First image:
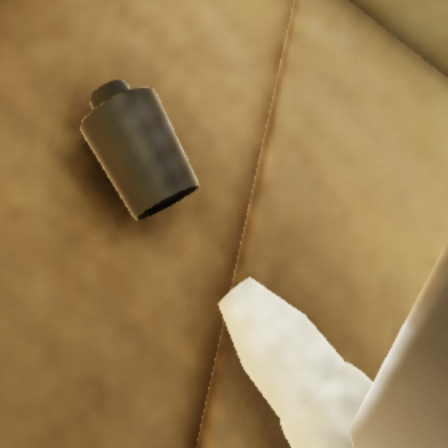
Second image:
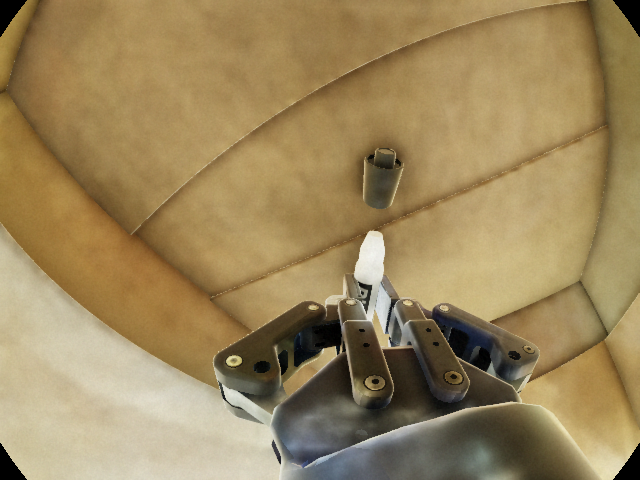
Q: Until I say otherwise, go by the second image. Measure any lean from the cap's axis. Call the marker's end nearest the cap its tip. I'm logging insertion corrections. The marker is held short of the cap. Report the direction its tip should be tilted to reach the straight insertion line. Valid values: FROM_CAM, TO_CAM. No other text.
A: TO_CAM

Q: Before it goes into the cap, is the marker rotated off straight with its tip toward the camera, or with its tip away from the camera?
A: It's rotated with its tip away from the camera.

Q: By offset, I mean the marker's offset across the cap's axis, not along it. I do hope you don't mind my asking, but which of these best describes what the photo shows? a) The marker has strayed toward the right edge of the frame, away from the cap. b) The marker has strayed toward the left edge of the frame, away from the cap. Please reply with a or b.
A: a

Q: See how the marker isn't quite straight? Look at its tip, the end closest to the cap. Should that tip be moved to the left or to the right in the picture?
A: Right

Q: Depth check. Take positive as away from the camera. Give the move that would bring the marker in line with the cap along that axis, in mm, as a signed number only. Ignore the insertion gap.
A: +2.5

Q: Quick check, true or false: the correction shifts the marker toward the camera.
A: False

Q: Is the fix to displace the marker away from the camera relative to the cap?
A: Yes
